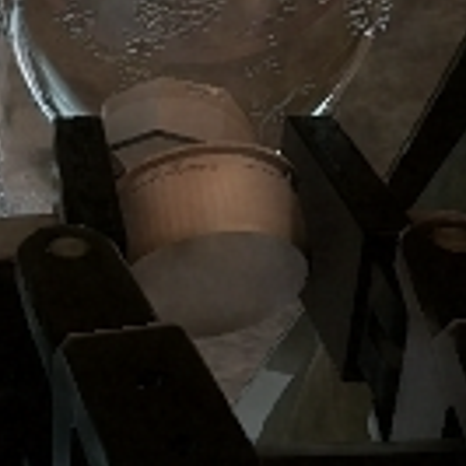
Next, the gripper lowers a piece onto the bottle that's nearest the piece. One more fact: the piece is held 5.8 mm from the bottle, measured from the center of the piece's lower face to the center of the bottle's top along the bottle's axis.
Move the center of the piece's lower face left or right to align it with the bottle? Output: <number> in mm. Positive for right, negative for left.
-4.4

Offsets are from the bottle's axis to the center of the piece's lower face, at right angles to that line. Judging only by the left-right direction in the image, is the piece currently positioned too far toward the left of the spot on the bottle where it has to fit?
No

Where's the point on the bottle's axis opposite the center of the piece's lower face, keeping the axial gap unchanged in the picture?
(163, 217)

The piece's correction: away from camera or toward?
Away from the camera.

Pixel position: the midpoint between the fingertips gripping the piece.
(187, 179)

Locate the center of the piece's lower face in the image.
(194, 207)

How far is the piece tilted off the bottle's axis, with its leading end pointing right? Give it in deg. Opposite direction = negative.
-14

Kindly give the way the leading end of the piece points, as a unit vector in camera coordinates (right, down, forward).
[-0.09, -0.78, 0.62]

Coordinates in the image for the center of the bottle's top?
(165, 188)

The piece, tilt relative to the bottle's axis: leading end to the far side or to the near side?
Near side

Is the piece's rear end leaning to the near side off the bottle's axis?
No

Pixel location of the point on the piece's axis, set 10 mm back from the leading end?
(208, 265)

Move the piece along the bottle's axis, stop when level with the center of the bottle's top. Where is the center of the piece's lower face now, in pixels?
(196, 177)

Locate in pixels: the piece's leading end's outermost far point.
(187, 267)

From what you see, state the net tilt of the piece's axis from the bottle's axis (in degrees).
15

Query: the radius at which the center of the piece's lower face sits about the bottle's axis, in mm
5.3
